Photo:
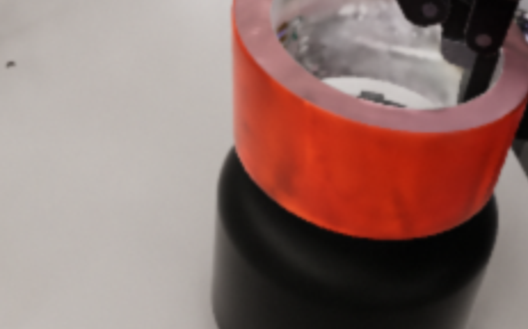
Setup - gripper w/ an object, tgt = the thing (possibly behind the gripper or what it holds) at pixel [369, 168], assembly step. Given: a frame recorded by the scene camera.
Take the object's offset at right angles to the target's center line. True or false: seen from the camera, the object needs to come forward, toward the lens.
False
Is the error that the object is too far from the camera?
No
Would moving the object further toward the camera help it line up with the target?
No
